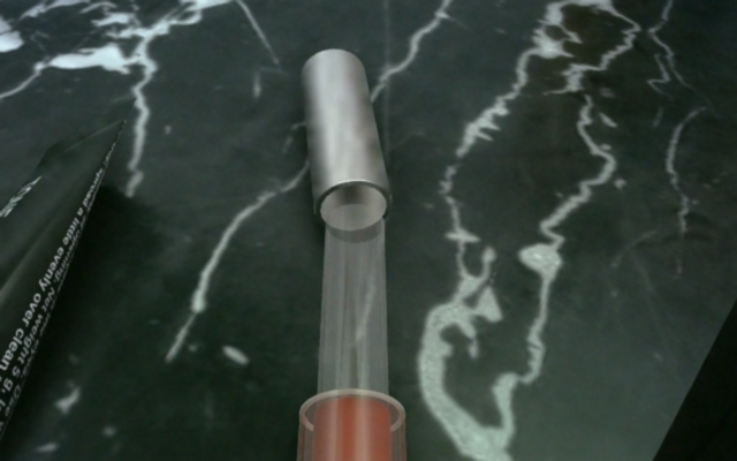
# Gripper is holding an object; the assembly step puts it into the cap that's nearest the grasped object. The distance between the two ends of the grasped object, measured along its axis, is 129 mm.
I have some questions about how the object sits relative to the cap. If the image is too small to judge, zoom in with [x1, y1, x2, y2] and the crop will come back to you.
[240, 130, 500, 390]
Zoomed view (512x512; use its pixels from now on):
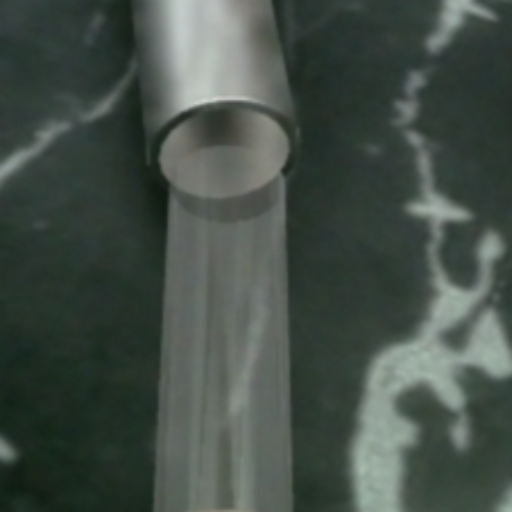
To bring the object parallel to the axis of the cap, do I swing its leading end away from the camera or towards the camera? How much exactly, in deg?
1° towards
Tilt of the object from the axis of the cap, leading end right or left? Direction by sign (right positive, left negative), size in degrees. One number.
7
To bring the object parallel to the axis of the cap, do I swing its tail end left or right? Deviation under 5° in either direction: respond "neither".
Right
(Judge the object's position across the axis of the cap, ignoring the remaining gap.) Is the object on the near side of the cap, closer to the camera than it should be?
No
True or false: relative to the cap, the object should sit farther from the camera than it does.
False
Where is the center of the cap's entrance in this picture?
(224, 154)
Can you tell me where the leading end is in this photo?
(227, 184)
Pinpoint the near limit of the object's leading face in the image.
(221, 145)
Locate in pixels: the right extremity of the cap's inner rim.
(289, 144)
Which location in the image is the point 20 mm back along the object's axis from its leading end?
(224, 368)
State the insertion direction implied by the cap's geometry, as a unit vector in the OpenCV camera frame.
[-0.13, -0.75, 0.65]
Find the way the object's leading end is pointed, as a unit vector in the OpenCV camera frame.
[0.00, -0.75, 0.66]
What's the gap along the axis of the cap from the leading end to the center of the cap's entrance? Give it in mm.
2 mm
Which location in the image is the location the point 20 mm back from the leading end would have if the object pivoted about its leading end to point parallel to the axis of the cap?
(255, 367)
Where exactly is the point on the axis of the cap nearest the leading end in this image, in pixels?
(226, 169)
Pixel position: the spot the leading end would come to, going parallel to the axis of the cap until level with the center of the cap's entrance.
(225, 169)
